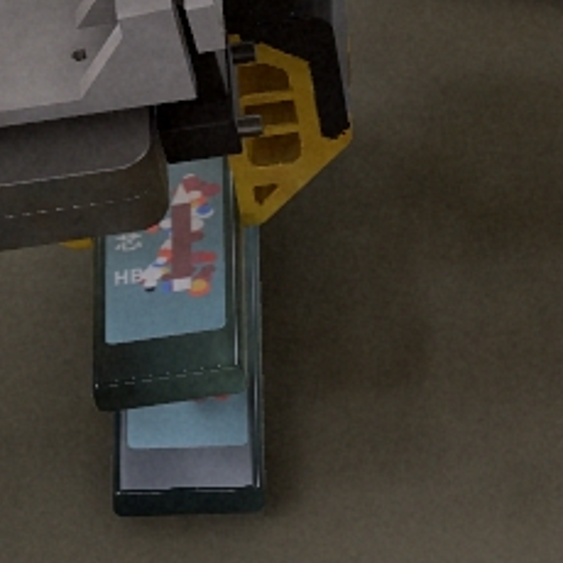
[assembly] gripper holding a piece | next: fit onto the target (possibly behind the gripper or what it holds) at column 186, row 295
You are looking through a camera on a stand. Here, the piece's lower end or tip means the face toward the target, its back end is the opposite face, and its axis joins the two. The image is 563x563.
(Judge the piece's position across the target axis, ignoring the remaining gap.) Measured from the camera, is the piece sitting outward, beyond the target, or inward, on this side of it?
Outward
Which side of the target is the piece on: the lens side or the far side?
the far side
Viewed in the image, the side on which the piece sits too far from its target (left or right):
Left
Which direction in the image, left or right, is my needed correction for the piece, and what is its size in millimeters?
Right, 2.4 mm
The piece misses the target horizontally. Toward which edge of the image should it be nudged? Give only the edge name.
right
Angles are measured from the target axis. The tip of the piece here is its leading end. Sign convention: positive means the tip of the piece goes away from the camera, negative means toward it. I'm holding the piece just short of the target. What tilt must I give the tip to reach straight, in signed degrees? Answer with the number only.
4.8
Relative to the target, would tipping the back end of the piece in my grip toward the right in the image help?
Yes
